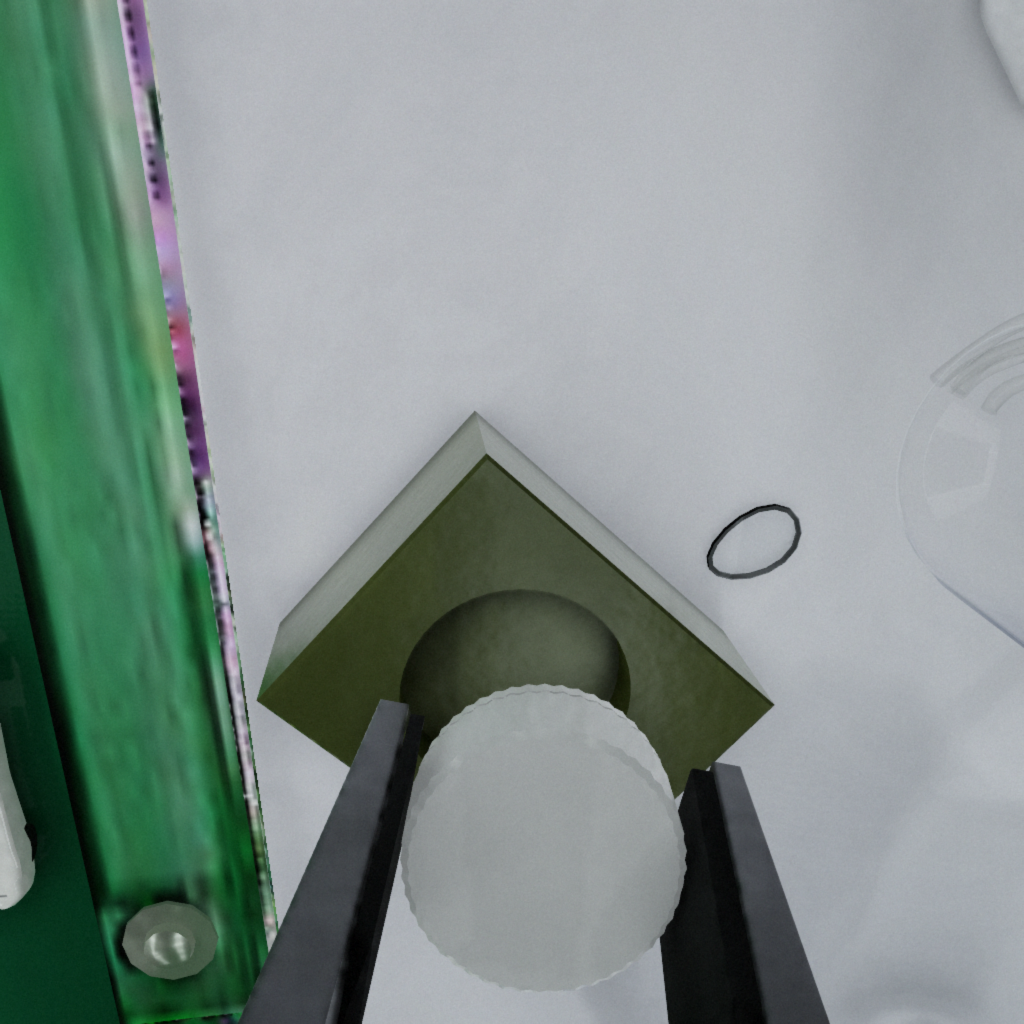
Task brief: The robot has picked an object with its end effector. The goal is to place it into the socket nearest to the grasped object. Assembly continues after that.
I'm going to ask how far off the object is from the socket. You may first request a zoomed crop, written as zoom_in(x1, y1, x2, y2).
zoom_in(270, 410, 770, 910)
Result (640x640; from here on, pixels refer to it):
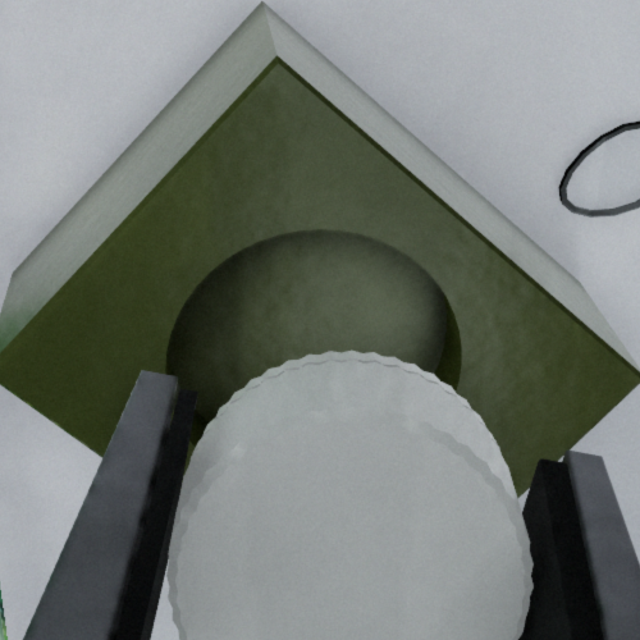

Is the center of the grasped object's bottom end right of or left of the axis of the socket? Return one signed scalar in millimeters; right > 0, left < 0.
0
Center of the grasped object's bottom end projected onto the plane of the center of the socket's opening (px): [318, 366]
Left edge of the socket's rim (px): [168, 397]
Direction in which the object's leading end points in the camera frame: [0.01, -0.16, 0.99]
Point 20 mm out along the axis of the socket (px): [330, 443]
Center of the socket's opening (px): [315, 367]
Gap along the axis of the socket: 34 mm

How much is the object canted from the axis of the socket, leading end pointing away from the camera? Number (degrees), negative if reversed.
10

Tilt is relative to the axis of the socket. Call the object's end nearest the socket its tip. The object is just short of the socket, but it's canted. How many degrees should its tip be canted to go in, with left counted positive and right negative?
+4°

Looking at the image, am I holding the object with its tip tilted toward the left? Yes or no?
No
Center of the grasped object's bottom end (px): [346, 505]
